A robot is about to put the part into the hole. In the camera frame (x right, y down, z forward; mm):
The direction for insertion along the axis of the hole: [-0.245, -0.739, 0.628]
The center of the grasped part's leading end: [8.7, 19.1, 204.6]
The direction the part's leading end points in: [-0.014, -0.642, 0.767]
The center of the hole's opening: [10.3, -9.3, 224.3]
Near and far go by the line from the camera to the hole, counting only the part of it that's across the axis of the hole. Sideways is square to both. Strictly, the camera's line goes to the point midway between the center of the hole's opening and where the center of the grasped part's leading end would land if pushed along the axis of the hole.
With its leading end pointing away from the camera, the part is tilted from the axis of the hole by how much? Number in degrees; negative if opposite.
13
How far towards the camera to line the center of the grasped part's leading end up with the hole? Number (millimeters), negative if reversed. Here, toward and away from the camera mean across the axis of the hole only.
0.7
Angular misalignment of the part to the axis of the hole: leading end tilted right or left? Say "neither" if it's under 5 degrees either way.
Right
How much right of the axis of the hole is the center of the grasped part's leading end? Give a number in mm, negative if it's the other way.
-10.5
